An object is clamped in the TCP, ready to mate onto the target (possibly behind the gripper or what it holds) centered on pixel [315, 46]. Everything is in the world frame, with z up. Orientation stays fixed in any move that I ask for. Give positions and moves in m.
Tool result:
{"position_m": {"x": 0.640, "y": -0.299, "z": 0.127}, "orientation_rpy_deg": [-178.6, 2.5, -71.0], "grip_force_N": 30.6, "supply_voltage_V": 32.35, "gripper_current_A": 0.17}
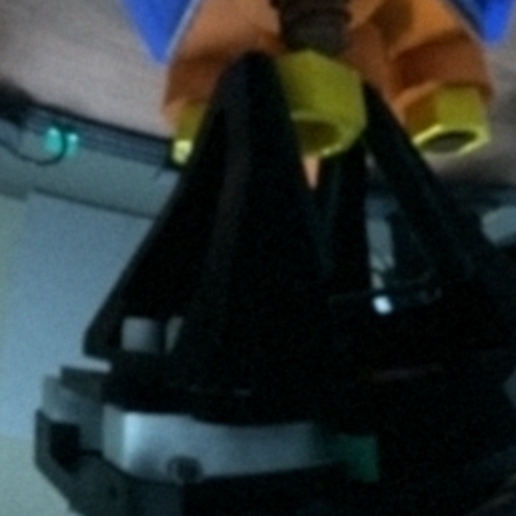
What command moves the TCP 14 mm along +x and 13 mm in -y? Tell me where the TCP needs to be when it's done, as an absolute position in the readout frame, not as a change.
{"x": 0.654, "y": -0.312, "z": 0.127}
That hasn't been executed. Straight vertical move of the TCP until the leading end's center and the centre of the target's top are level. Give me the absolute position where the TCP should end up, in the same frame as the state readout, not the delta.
{"x": 0.640, "y": -0.299, "z": 0.119}
